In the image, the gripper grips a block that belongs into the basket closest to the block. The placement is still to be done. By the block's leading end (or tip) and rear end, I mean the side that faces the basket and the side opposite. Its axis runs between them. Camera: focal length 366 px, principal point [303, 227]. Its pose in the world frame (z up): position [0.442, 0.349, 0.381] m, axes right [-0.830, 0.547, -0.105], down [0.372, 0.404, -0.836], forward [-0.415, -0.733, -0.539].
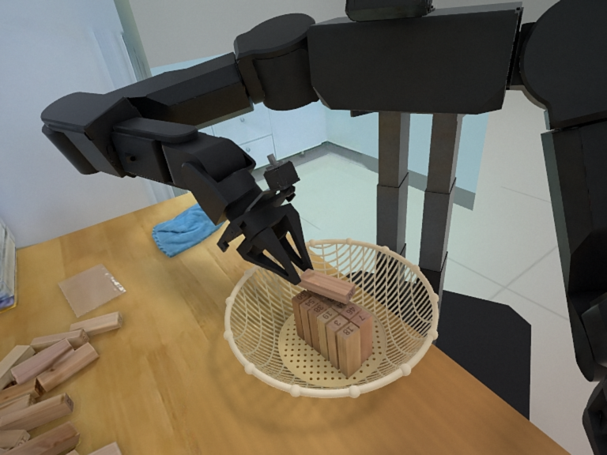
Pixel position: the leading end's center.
[326, 289]
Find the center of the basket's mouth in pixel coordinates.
[328, 297]
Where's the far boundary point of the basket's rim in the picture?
[322, 240]
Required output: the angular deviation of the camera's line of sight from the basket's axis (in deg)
46
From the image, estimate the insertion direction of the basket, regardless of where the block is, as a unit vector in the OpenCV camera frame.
[0.11, 0.84, 0.54]
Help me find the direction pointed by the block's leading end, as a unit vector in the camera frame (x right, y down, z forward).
[0.12, 0.84, 0.53]
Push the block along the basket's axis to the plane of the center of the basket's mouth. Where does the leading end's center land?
[327, 291]
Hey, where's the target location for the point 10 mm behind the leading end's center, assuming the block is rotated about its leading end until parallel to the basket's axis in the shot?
[326, 283]
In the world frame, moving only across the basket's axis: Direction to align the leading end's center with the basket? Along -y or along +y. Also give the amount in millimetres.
9 mm +y
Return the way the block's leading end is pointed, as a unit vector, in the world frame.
[-0.01, 0.02, -1.00]
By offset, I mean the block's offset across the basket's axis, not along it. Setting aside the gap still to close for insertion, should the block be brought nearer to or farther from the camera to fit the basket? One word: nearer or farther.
nearer
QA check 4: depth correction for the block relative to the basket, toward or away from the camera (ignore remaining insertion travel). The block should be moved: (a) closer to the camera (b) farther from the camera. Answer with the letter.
a
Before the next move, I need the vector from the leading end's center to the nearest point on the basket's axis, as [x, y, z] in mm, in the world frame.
[5.5, 9.4, 0.0]
